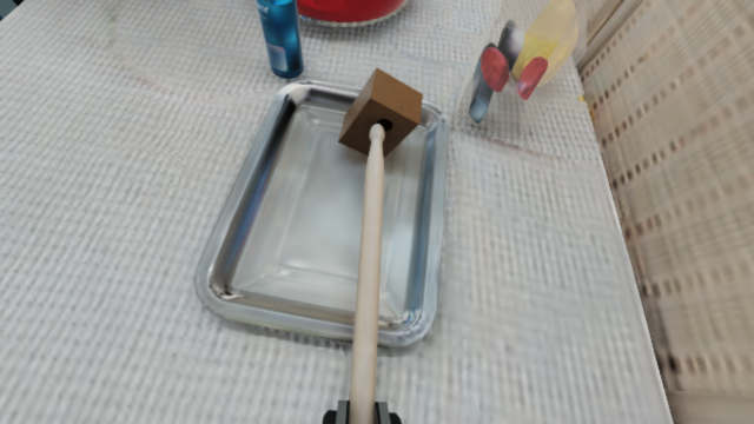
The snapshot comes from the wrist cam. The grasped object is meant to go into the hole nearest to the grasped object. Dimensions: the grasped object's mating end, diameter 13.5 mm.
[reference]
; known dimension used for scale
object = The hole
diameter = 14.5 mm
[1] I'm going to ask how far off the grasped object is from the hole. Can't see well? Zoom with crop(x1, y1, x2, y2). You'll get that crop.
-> crop(330, 80, 450, 200)
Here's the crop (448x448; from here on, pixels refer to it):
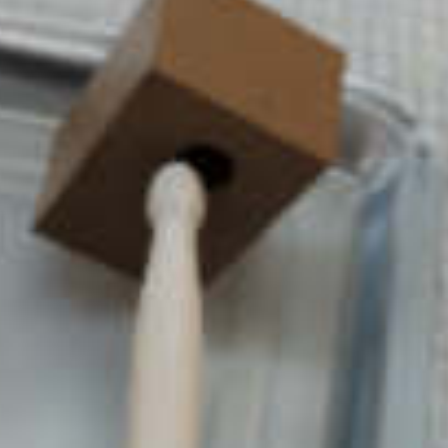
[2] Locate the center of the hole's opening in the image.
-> (205, 166)
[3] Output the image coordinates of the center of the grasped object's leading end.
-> (178, 168)
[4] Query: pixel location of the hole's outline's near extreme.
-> (209, 144)
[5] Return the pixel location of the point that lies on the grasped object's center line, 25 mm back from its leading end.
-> (173, 253)
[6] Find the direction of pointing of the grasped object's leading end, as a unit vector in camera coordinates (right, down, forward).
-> [0.04, -0.90, 0.44]
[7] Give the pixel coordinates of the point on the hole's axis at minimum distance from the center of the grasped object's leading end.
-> (204, 172)
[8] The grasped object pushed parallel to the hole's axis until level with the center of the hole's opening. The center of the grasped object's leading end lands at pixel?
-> (179, 163)
